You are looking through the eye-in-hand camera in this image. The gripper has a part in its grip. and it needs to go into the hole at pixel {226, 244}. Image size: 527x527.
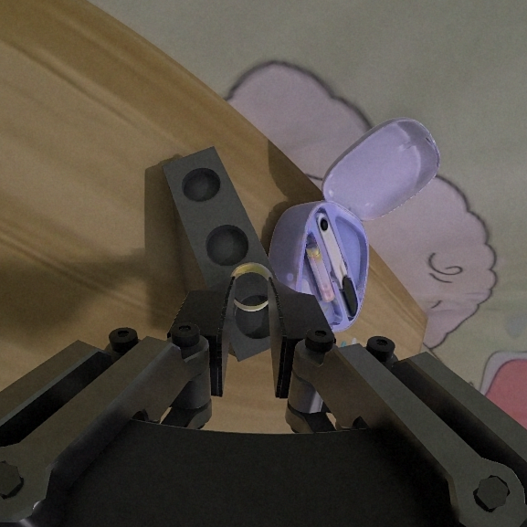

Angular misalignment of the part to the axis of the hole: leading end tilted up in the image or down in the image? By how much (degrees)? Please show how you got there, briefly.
Leading end at (251, 290)
10 mm back along its center line: (251, 284)
If it were straight, that would be at (251, 286)
The difference has a component of 2.3 px up in the image
At about 2.29 px/mm, that's 2.3 / 2.29 = 1.0 mm
Its back end leans asin(1.0 / 10) = 6° that way, so its leading end points down in the image
Final answer: 6° down
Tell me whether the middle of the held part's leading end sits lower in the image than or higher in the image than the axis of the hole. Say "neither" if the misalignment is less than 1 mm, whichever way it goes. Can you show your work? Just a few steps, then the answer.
Leading end at (251, 290), hole at (226, 244)
Gap along the axis ≈ 16.5 mm
Pushed straight in, it lands at (250, 295)
Its miss has a component of 50.9 px down in the image
Scale that way ≈ 1.84 px/mm
Offset = 50.9 / 1.84 = 27.7 mm
Final answer: lower
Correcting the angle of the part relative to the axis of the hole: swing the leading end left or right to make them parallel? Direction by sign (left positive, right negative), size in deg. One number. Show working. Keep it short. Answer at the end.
Leading end at (251, 290)
10 mm back along its center line: (251, 284)
If it were straight, that would be at (251, 286)
The difference has a component of 0.2 px left
At about 2.33 px/mm, that's 0.2 / 2.33 = 0.1 mm
Its back end leans asin(0.1 / 10) = 1° that way, so its leading end points right
Final answer: 1
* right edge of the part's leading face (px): (272, 290)
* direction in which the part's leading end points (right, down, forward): [0.01, 0.39, 0.92]
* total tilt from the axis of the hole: 6°
